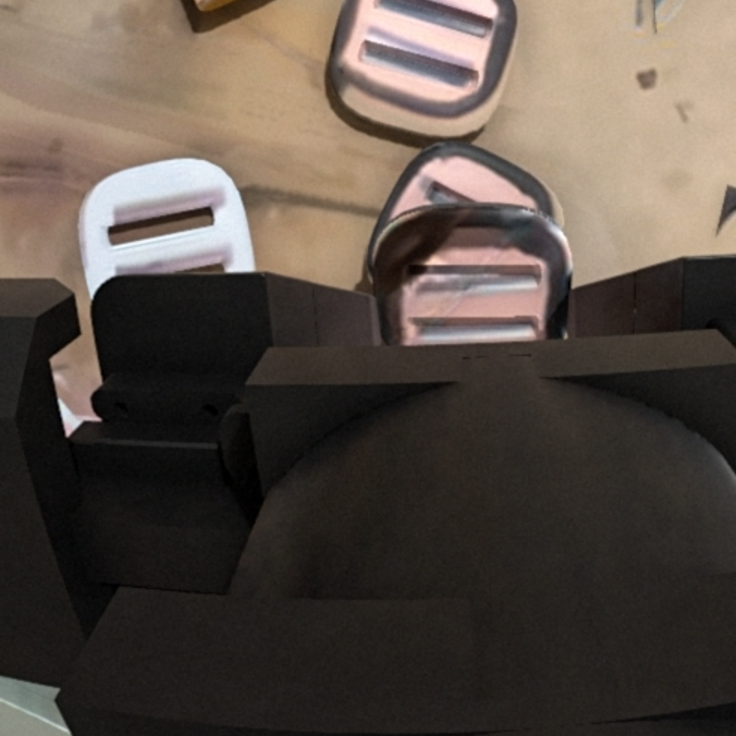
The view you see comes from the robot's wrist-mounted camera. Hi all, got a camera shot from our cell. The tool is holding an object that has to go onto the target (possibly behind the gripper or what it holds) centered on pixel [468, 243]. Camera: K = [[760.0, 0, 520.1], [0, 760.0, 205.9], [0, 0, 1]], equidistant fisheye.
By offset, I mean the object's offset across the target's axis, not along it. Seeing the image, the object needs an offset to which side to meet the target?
The right
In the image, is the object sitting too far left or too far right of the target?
Left
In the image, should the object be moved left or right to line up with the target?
Right
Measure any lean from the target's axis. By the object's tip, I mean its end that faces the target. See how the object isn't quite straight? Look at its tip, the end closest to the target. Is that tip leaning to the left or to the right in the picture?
Right
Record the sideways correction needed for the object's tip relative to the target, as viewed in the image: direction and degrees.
Left, 10°
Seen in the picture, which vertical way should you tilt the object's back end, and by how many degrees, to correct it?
Up, 27°
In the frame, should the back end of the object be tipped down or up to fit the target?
up
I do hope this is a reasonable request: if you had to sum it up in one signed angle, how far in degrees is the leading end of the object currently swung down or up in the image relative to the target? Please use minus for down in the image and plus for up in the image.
+27°
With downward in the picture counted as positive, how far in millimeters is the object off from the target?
+8.9 mm
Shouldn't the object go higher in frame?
Yes
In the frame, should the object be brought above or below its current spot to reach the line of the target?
Above
